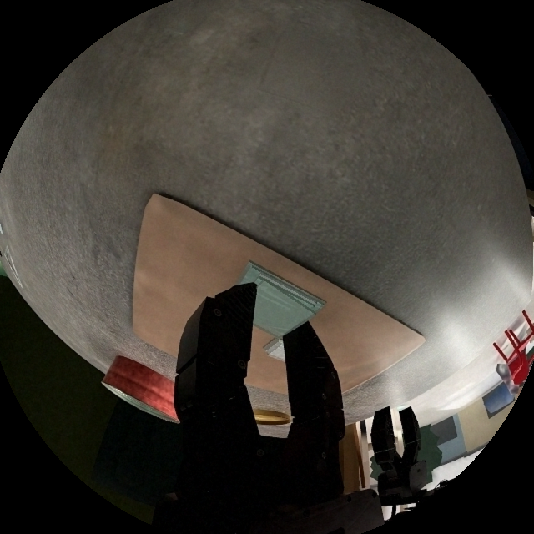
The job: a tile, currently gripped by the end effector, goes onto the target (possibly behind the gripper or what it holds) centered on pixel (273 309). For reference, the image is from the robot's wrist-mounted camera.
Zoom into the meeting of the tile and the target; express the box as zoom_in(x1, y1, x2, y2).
zoom_in(210, 230, 360, 380)
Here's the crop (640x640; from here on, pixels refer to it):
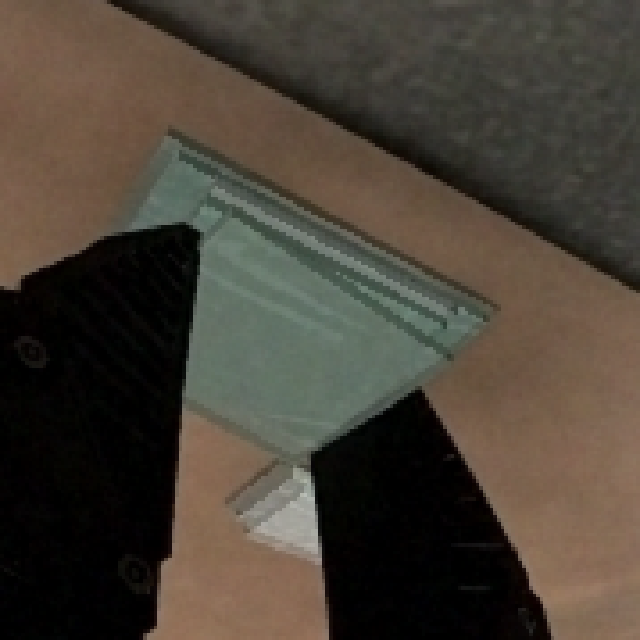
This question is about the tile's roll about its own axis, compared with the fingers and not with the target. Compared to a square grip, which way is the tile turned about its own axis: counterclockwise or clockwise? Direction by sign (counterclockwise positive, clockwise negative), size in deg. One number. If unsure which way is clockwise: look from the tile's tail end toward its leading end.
2.3
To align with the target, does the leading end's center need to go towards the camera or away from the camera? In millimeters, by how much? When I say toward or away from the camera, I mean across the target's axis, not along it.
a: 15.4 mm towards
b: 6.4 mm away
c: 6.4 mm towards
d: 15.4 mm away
b
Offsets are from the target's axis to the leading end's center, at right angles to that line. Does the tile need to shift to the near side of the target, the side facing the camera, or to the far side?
far
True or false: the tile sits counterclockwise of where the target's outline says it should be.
False.
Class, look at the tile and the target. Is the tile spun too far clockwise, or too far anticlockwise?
clockwise
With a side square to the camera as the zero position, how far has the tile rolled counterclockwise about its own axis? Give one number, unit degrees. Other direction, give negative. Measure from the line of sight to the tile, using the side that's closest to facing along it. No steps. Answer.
-34.7
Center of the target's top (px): (270, 341)
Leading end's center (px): (269, 349)
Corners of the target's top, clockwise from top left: (205, 202), (451, 330), (320, 445), (100, 346)
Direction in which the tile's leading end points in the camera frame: [0.10, -0.55, 0.83]
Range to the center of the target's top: 16.4 cm
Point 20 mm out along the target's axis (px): (262, 420)
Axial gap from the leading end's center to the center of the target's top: 8.2 mm
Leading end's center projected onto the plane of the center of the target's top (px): (272, 318)
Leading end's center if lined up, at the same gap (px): (267, 372)
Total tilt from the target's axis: 0.5°
